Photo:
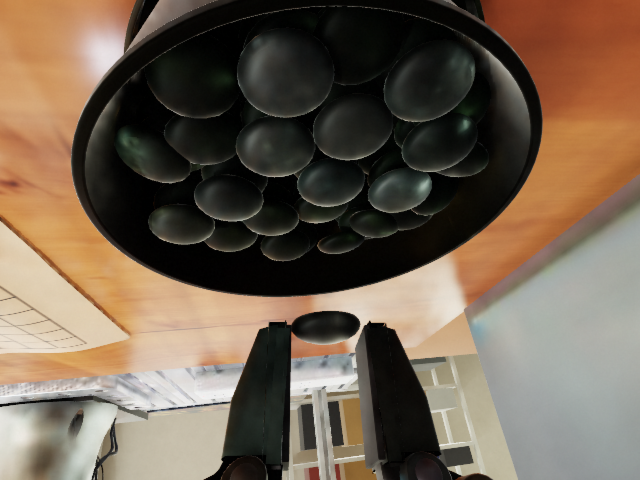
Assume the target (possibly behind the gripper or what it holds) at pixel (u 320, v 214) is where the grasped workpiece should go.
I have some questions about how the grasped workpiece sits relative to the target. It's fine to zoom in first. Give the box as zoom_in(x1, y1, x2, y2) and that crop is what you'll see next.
zoom_in(190, 160, 400, 370)
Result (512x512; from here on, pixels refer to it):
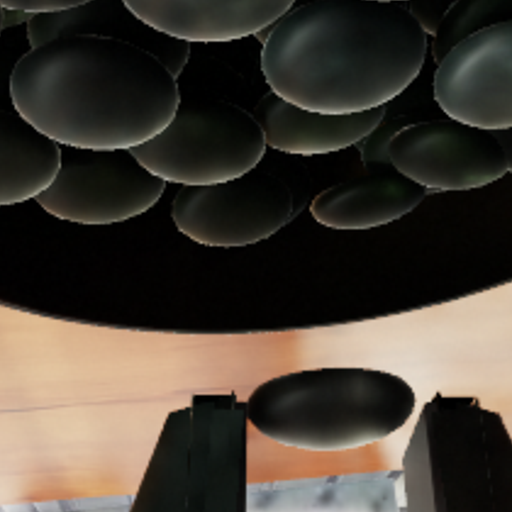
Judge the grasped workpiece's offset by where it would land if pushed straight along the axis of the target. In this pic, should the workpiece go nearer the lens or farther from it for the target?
Farther
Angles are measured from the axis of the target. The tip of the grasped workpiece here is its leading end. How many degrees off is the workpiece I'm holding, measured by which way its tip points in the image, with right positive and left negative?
4°
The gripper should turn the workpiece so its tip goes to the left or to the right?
So the tip goes to the left.
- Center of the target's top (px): (318, 132)
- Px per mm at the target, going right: 6.7
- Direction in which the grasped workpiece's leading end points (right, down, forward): [-0.05, -0.87, 0.50]
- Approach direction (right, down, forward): [-0.11, -0.86, 0.50]
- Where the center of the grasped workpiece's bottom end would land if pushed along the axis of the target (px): (297, 127)
